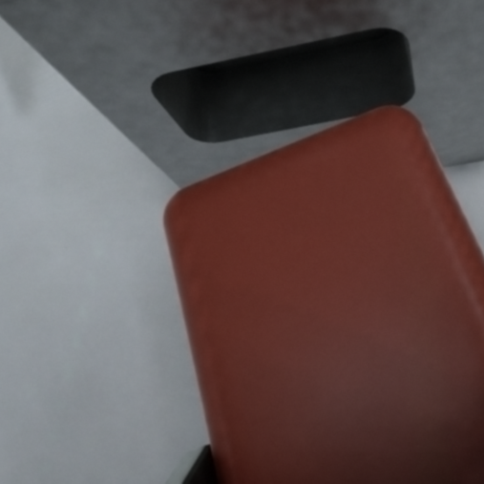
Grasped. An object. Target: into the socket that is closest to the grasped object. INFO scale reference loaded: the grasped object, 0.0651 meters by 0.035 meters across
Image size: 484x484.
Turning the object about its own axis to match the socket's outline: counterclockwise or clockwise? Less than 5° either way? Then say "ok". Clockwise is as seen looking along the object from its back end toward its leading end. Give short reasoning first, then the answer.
Across its leading end, its midline runs from (188, 206) to (399, 119)
Matched to the socket, that would run from (187, 205) to (399, 121)
So it's rolled about 1° counterclockwise
=> ok
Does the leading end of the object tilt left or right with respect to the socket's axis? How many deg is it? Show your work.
Leading end at (292, 163)
50 mm back along its center line: (362, 366)
If it were straight, that would be at (308, 376)
The difference has a component of 54.9 px right
At about 4.72 px/mm, that's 54.9 / 4.72 = 11.6 mm
Its back end leans asin(11.6 / 50) = 13° that way, so its leading end points left
=> Left, 13°
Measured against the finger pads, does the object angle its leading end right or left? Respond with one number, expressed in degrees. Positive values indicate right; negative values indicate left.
1
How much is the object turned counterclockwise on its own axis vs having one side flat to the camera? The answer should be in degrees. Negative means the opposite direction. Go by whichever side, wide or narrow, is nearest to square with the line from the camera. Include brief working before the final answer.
Across its leading end, its midline runs from (188, 206) to (399, 119)
Square to the camera, that would run from (183, 201) to (399, 126)
So it's rolled about 8° counterclockwise
=> 8
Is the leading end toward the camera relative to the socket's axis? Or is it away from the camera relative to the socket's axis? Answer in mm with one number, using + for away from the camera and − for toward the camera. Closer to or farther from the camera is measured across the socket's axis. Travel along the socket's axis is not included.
-0.1
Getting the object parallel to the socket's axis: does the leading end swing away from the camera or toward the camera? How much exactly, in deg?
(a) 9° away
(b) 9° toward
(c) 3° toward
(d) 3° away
d
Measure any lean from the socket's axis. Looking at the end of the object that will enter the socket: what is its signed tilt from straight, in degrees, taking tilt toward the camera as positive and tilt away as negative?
3°
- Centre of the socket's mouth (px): (287, 92)
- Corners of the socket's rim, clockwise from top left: (138, 78), (406, 21), (417, 104), (196, 146)
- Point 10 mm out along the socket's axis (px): (289, 123)
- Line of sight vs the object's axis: 66°
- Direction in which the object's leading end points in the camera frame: [-0.31, -0.83, 0.46]
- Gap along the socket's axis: 21.9 mm
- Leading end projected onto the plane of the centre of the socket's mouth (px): (286, 92)
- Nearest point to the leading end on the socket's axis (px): (292, 163)
